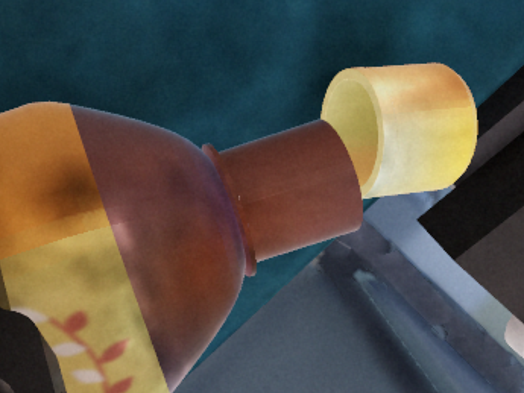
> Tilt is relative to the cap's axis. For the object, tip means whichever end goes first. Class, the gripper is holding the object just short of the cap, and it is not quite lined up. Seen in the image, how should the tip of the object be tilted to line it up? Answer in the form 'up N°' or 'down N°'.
down 13°
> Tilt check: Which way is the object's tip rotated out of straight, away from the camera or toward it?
The tip is rotated 8° toward the camera.
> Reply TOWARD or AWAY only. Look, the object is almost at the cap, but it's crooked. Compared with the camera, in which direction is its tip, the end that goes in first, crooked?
TOWARD
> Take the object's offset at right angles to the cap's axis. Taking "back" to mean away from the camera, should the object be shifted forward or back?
back
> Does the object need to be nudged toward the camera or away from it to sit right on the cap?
Away from it
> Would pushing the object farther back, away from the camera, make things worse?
No
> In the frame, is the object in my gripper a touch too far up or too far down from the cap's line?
down
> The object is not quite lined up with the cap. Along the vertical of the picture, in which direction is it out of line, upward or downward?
Downward
